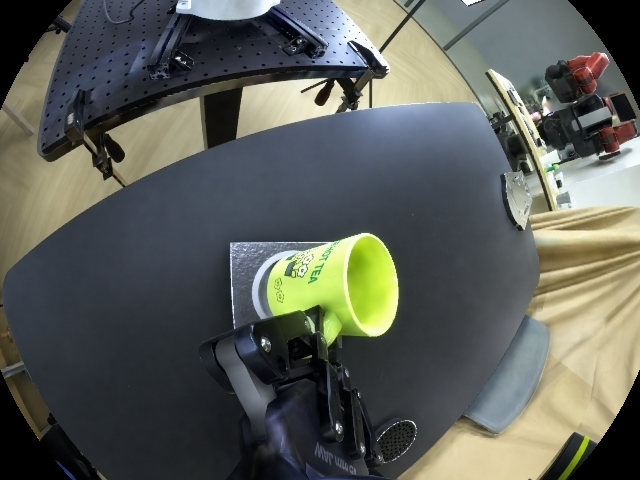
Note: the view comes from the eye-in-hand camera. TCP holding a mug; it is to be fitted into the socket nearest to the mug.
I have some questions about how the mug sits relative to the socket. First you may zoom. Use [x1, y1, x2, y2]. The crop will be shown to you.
[220, 180, 410, 370]
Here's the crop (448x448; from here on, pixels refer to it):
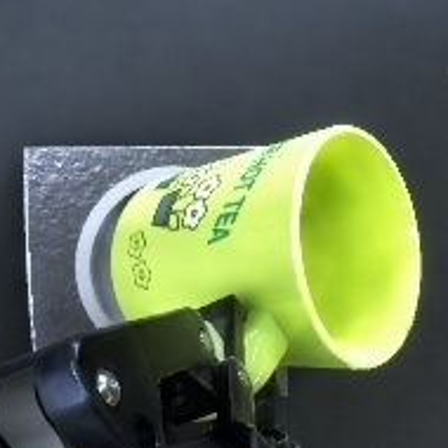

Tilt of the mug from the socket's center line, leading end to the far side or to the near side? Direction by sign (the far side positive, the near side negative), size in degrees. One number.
-23

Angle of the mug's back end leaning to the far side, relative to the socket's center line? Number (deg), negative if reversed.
23

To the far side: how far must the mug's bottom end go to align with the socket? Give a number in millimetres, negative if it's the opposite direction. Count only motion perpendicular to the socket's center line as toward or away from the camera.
1.2

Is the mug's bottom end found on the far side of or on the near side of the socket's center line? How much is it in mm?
1.2 mm to the near side

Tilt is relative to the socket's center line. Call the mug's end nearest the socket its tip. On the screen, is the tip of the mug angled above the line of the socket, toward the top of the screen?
No

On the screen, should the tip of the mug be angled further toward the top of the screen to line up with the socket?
Yes

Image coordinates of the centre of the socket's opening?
(176, 266)

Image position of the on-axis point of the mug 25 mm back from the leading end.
(224, 262)

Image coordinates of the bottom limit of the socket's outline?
(156, 349)

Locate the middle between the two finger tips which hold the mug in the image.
(228, 341)

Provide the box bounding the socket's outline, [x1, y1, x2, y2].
[90, 180, 256, 349]

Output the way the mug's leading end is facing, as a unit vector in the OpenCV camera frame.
[-0.73, 0.22, 0.65]

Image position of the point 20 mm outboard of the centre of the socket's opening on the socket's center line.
(188, 269)

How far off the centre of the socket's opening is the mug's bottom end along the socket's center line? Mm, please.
Unclear at this size: about 2 to 31 mm. A closer look would help.

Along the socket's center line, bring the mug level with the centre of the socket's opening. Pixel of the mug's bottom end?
(174, 263)
